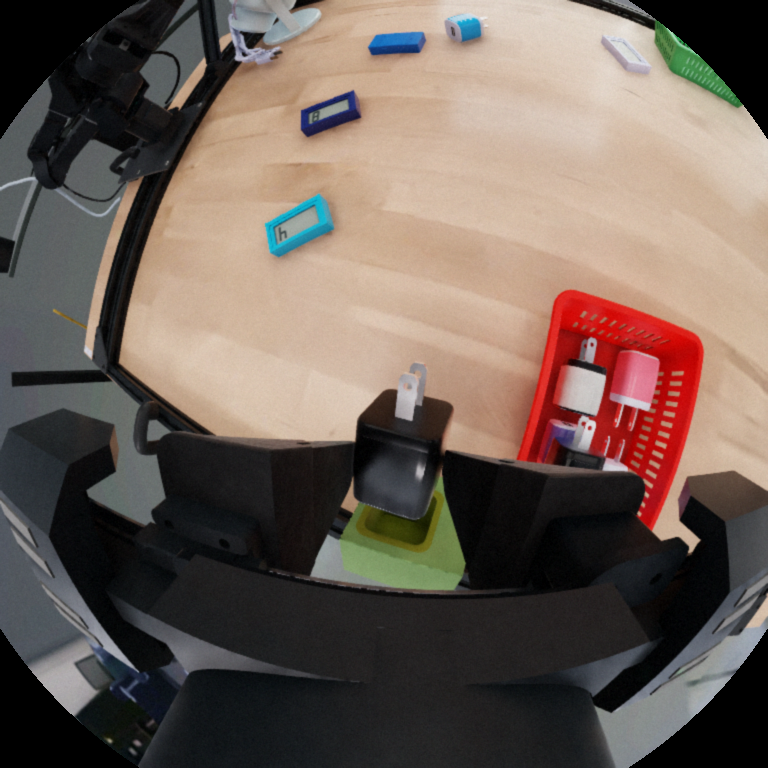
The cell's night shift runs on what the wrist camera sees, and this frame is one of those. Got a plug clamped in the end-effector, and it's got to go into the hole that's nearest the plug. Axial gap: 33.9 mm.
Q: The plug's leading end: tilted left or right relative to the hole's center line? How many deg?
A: Left, 1°
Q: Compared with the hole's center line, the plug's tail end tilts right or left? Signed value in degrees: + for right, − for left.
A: 1
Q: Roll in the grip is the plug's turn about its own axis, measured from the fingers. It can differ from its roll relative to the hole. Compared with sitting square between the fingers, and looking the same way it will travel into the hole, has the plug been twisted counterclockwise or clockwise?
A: clockwise
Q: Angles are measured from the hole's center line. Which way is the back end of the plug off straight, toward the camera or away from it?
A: Away from the camera, by 9°.
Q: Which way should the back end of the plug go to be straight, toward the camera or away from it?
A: Toward the camera, by 9°.
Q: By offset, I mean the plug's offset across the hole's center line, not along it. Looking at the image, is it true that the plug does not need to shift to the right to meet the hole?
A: No
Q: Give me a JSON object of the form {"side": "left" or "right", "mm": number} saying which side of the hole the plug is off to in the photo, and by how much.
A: {"side": "left", "mm": 3.4}
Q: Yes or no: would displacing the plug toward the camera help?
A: No
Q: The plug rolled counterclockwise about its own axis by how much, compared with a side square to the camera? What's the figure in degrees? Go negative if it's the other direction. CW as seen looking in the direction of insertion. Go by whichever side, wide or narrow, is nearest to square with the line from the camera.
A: -13
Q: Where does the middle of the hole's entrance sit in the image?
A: (402, 512)
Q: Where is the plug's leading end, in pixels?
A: (397, 489)
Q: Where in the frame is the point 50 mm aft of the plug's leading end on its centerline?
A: (413, 383)
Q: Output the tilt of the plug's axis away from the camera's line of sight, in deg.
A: 47°
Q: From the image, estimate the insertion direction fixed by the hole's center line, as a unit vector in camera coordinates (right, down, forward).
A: [-0.04, 0.84, 0.54]
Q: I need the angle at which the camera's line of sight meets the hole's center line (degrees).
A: 34°
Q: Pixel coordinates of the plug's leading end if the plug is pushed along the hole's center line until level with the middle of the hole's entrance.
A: (393, 529)
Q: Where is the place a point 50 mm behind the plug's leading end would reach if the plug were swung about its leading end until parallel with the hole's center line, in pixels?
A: (408, 393)
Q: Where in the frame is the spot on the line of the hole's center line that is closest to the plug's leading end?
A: (407, 471)
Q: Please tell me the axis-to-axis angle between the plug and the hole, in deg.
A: 9°
